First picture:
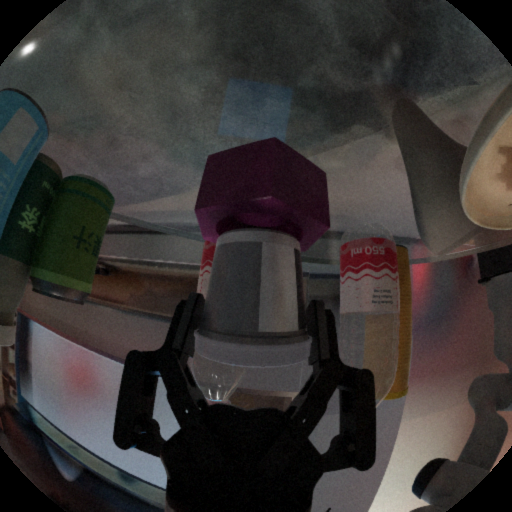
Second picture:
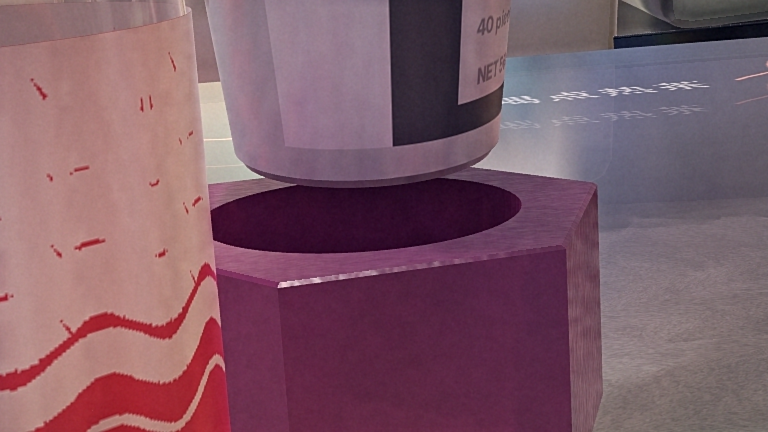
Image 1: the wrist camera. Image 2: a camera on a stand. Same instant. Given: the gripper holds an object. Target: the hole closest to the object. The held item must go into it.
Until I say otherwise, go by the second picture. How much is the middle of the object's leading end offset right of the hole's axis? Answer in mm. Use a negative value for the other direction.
2.2
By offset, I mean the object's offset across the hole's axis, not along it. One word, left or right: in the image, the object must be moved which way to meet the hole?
left
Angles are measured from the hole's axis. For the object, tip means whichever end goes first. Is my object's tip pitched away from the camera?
Yes.
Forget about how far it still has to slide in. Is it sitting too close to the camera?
No
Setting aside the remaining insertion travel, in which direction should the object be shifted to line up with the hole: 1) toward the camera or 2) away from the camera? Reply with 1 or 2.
1
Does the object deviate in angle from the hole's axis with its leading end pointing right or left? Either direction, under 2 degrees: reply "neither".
neither
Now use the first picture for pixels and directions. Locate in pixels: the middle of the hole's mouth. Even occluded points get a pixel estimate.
(259, 234)
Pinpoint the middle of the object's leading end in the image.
(258, 241)
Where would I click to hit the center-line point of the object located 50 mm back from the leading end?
(254, 321)
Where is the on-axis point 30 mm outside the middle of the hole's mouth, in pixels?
(255, 276)
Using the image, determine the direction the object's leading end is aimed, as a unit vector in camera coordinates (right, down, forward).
[0.06, -0.98, 0.21]
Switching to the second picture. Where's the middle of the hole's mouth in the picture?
(360, 210)
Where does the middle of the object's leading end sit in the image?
(367, 149)
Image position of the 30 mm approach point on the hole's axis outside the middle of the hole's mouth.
(349, 53)
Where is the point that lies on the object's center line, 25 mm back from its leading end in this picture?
(360, 23)
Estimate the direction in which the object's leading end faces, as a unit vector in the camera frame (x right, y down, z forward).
[0.05, 0.94, 0.32]
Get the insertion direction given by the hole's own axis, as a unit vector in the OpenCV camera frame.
[0.06, 0.97, 0.23]
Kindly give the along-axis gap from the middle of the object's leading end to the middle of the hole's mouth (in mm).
9.7 mm
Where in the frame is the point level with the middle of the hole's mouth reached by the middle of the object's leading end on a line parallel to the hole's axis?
(370, 197)
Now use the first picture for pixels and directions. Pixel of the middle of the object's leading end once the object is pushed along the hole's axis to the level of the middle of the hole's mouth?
(259, 227)
